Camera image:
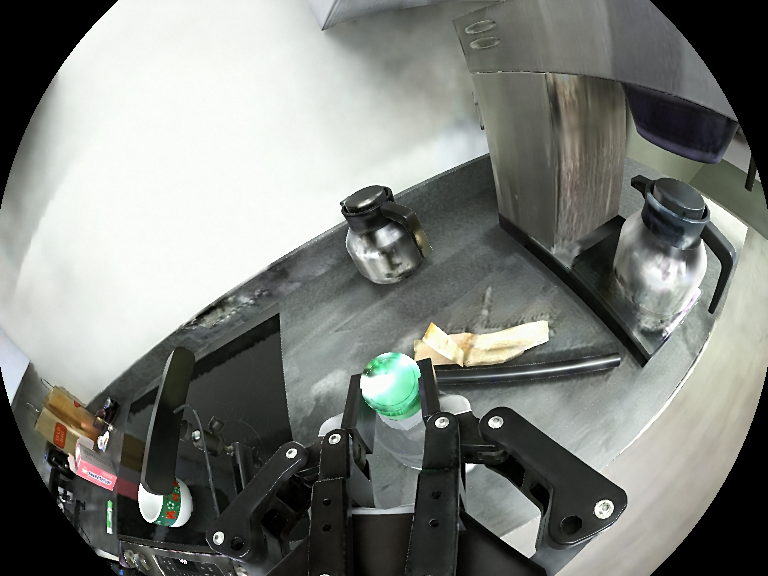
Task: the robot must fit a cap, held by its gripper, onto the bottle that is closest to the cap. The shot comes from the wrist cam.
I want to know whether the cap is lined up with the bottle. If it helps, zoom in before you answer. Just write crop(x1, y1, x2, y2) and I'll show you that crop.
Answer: crop(340, 330, 450, 440)
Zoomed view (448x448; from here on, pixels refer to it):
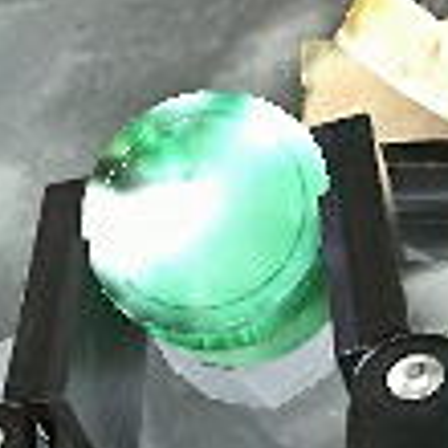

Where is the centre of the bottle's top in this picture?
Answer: (227, 295)

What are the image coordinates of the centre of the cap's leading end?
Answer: (240, 252)

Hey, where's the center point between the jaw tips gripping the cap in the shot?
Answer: (227, 204)

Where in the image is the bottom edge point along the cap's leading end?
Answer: (247, 366)

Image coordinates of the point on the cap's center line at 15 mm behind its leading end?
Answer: (210, 220)

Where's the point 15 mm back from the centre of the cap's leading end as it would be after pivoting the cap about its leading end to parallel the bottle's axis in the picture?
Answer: (201, 206)

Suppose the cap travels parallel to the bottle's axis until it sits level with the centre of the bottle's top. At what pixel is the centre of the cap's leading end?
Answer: (258, 272)

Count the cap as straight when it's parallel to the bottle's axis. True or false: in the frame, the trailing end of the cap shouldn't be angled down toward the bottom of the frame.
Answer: True

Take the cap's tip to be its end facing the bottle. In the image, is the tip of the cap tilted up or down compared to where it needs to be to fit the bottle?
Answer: up

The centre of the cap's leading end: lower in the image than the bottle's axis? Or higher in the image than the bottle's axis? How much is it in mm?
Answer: higher, 2.7 mm

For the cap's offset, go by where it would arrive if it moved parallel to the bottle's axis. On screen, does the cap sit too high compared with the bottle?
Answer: Yes
